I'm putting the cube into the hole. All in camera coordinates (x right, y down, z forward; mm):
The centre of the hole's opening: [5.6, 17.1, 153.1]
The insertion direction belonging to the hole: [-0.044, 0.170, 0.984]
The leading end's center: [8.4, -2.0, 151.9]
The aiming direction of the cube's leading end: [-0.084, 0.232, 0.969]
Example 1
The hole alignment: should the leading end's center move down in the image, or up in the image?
down
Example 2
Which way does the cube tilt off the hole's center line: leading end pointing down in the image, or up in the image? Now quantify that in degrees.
down, 4°
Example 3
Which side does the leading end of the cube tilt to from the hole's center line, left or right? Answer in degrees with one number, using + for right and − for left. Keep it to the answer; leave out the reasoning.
-2
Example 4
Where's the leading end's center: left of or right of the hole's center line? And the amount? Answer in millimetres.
right, 3 mm
